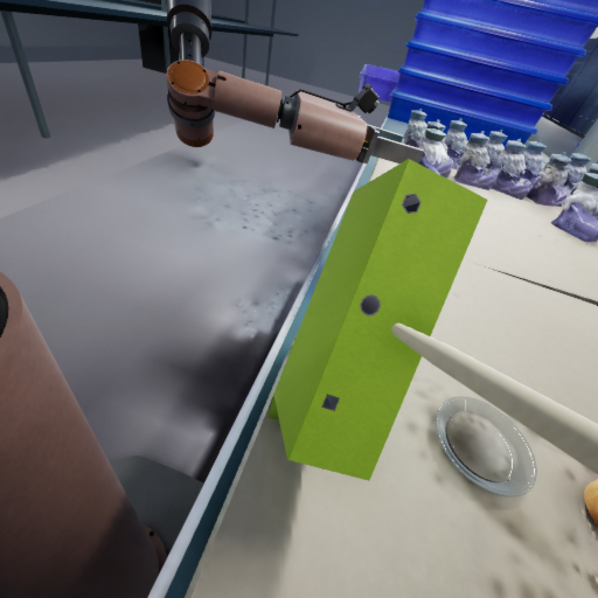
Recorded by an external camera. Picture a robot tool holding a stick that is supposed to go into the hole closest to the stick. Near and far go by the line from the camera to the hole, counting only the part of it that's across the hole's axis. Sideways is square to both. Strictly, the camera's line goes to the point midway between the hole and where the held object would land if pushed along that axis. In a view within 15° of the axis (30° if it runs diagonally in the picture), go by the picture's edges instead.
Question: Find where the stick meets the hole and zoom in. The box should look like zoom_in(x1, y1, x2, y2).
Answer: zoom_in(340, 270, 460, 390)
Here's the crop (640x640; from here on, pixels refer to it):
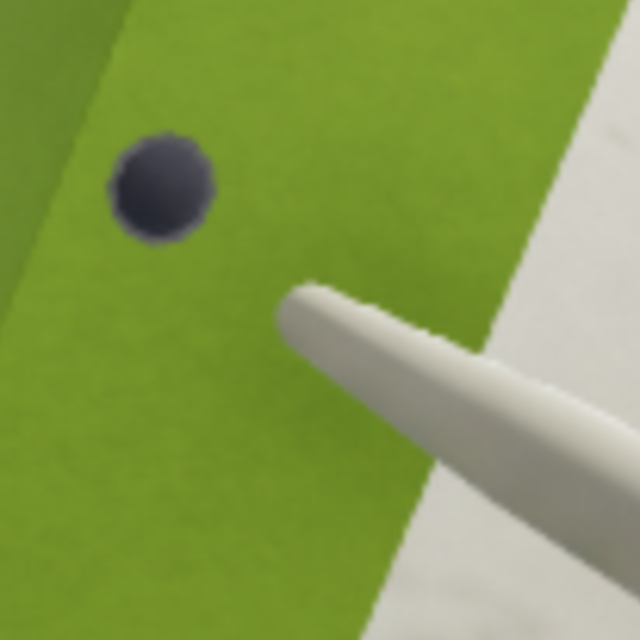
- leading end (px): (303, 314)
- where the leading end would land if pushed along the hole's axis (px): (160, 245)
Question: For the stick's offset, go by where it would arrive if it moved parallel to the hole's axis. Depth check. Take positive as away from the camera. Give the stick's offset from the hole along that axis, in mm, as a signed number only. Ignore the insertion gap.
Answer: +1.4
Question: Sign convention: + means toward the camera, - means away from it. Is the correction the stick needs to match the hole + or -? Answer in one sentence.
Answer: The correction is +.
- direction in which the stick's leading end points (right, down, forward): [-0.18, -0.19, 0.97]
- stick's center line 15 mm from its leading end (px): (485, 422)
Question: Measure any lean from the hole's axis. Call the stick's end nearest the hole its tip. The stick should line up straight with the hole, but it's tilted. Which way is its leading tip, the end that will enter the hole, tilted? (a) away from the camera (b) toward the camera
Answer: b
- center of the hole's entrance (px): (161, 189)
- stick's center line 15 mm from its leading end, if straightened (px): (484, 400)
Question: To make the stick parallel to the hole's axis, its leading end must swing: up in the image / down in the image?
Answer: down
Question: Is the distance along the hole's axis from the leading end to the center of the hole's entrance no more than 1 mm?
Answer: no
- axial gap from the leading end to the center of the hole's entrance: 17.6 mm
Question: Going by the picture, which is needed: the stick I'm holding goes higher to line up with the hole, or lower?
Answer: higher
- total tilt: 3°
